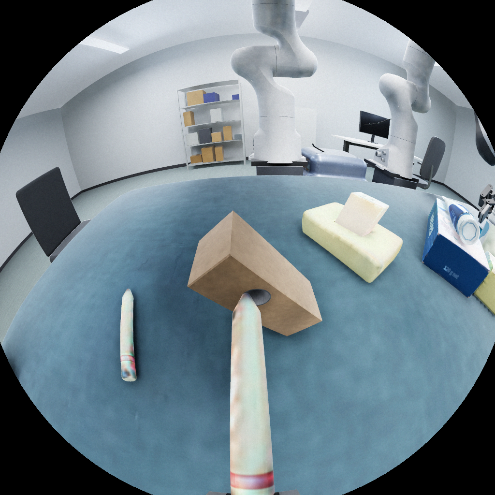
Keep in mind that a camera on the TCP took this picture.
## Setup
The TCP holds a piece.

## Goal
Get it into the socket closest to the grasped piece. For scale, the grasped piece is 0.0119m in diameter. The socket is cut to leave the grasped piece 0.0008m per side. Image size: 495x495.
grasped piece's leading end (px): [246, 295]
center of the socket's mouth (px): [256, 297]
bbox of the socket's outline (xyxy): [242, 289, 269, 305]
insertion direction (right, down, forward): [-0.03, -0.63, 0.78]
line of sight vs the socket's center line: 55°
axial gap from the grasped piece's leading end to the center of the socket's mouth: 2.2 mm
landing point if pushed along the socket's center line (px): [245, 291]
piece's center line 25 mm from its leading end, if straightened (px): [247, 345]
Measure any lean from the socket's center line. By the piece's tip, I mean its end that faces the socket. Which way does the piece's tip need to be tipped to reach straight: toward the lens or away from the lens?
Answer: Toward the lens, by 6°.
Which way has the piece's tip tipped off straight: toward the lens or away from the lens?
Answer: Away from the lens, by 6°.
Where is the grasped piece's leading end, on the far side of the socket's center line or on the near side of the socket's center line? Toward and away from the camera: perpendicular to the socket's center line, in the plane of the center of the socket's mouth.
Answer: near side
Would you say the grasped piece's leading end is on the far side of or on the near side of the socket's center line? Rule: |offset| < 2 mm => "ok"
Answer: near side
